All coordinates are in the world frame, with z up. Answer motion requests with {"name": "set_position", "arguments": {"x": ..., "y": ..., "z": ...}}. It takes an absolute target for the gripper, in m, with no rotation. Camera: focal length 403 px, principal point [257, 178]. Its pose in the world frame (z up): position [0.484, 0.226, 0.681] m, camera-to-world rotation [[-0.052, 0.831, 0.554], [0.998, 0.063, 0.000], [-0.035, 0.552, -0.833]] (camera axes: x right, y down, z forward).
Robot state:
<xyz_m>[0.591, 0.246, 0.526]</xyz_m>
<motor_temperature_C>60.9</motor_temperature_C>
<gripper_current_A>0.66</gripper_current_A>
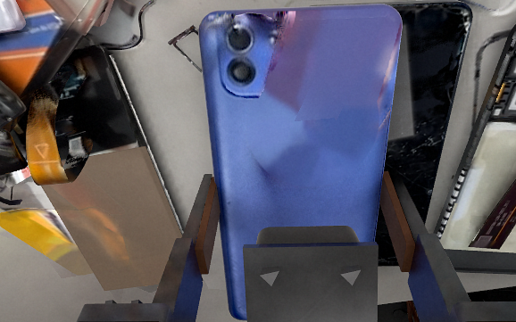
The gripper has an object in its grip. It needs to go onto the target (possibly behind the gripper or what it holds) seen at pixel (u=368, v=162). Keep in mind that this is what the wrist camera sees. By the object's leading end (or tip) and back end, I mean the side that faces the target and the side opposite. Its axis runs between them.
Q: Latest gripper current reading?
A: 0.66 A
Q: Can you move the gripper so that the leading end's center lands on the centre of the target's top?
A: {"name": "set_position", "arguments": {"x": 0.592, "y": 0.286, "z": 0.494}}
